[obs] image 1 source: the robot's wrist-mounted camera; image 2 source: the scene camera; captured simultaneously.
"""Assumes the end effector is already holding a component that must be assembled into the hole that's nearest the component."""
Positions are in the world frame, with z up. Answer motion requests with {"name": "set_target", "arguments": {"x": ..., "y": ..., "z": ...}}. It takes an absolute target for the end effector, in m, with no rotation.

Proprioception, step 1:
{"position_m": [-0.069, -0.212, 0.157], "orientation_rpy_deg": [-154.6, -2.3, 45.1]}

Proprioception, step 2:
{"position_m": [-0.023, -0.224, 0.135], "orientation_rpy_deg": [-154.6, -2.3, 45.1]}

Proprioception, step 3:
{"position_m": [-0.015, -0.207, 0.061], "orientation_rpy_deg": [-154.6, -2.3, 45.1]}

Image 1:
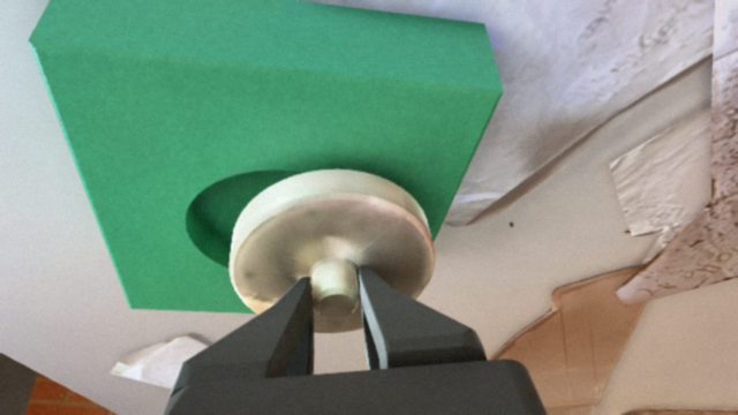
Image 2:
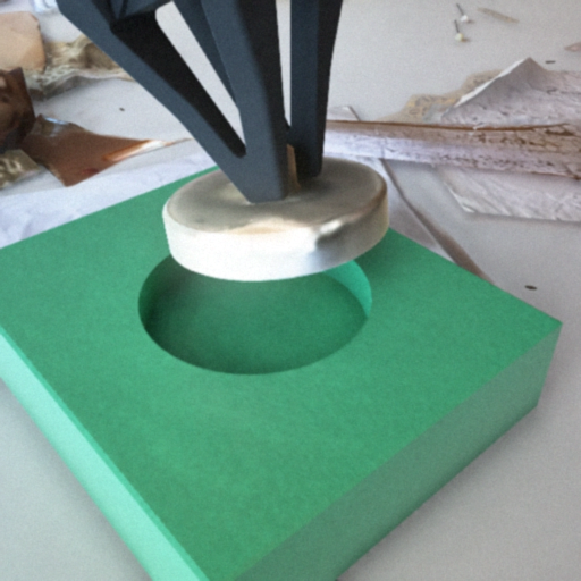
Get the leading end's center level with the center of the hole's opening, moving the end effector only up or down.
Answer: {"name": "set_target", "arguments": {"x": -0.015, "y": -0.207, "z": 0.051}}
